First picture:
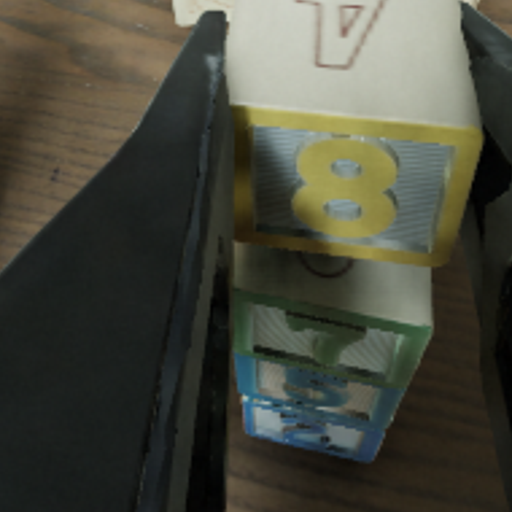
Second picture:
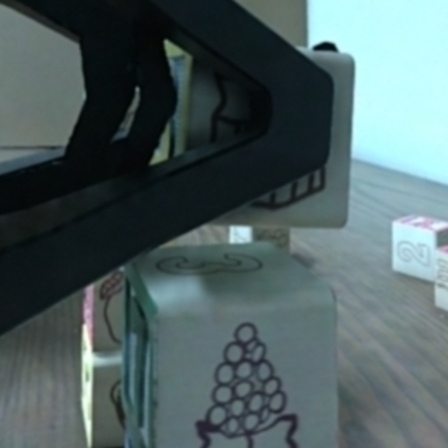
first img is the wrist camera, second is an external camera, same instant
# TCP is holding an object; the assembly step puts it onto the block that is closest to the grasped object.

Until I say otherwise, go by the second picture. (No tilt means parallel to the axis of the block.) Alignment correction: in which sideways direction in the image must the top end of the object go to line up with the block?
Left
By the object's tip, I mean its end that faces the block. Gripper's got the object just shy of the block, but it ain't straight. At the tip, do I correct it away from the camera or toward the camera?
Away
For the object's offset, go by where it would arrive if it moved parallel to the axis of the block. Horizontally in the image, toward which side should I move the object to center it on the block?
The left.
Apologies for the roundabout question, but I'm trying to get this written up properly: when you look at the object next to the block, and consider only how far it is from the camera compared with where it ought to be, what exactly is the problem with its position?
It's too far from the camera
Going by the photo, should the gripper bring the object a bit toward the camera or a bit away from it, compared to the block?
A bit toward the camera, 1 mm.
